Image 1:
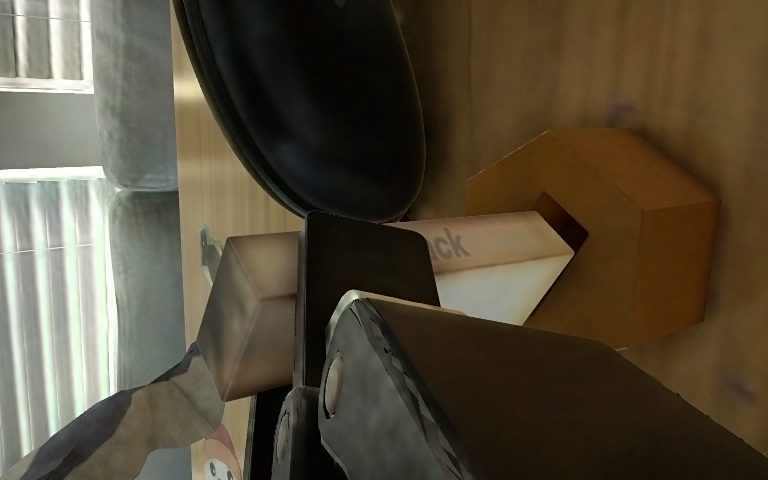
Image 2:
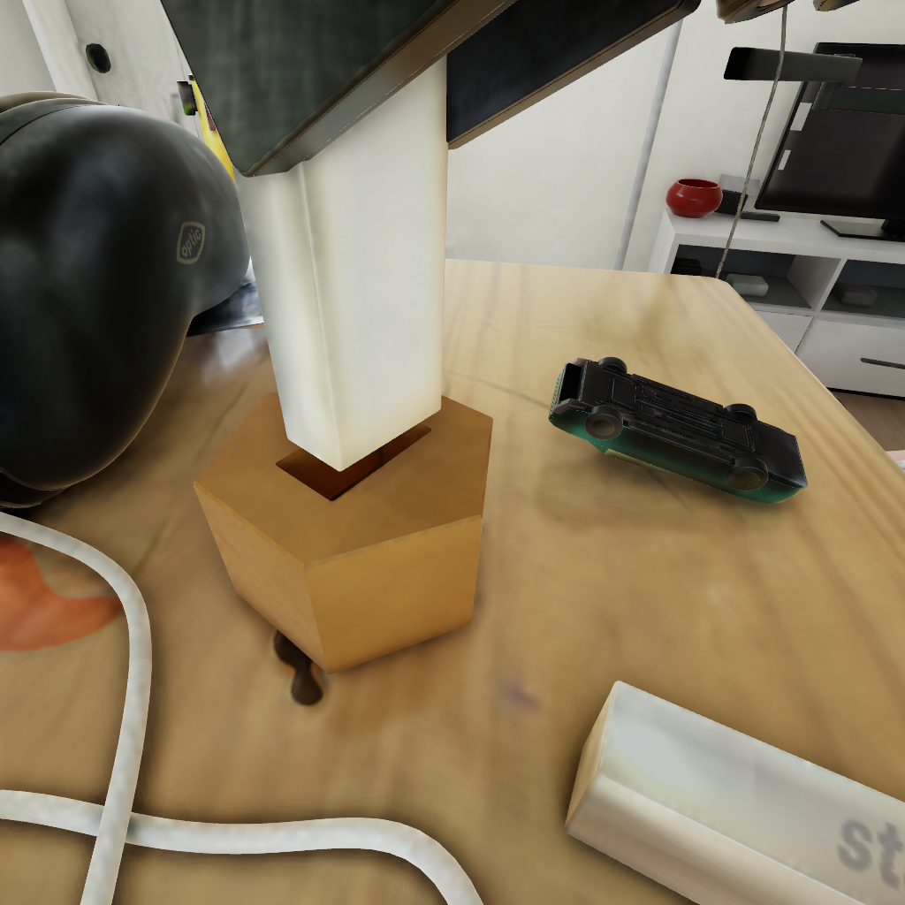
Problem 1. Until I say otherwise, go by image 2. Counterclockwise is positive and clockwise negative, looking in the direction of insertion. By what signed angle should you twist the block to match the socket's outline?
+2°
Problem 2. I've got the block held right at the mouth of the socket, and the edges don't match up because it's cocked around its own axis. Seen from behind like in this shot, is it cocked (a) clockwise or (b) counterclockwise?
a
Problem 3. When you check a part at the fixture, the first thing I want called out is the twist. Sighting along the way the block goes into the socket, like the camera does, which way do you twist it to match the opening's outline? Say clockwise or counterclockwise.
counterclockwise
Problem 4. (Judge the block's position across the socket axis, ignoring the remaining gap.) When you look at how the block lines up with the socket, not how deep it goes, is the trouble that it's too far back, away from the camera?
No
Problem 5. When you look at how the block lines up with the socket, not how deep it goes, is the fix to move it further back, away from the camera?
Yes
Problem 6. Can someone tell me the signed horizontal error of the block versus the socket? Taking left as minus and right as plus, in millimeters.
+2 mm
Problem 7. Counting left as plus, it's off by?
-2 mm
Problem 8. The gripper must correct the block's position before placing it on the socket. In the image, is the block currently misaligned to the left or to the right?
To the right
